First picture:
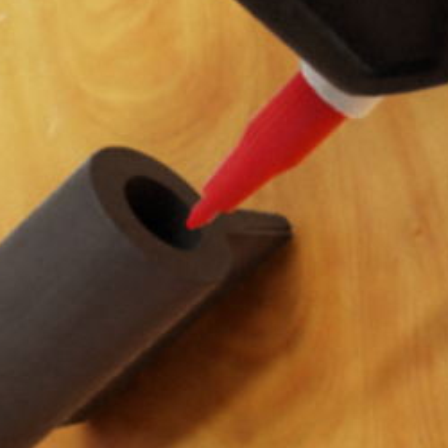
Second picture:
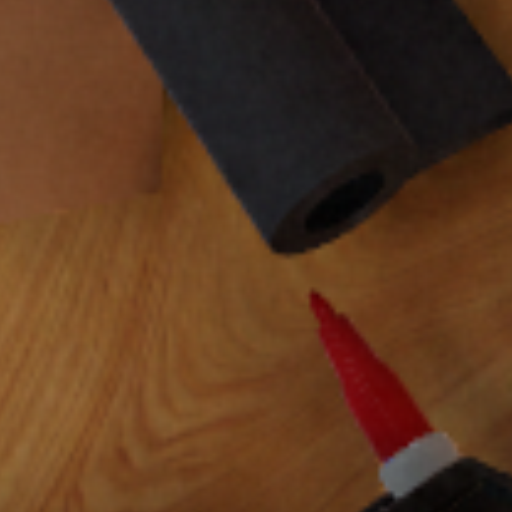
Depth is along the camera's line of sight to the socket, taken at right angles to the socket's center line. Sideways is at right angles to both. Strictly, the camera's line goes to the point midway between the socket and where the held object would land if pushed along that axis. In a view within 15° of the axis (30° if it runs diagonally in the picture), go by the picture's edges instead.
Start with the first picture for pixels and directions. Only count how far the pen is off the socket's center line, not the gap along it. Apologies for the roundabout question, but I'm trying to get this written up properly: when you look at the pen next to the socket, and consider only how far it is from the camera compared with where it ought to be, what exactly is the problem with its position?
It's too close to the camera

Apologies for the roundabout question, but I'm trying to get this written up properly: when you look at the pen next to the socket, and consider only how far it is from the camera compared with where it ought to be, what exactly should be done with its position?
Move it farther from the camera

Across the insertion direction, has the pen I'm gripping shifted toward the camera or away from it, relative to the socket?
It has shifted toward the camera.

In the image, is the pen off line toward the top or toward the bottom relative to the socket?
Toward the bottom

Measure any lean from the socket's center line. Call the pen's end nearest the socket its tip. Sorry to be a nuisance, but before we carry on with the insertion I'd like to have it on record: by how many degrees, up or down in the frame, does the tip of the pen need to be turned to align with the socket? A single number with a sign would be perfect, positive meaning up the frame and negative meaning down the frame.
+2°

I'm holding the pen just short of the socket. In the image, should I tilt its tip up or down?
Up

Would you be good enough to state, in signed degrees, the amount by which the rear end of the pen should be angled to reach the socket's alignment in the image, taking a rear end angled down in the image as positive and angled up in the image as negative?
+2°
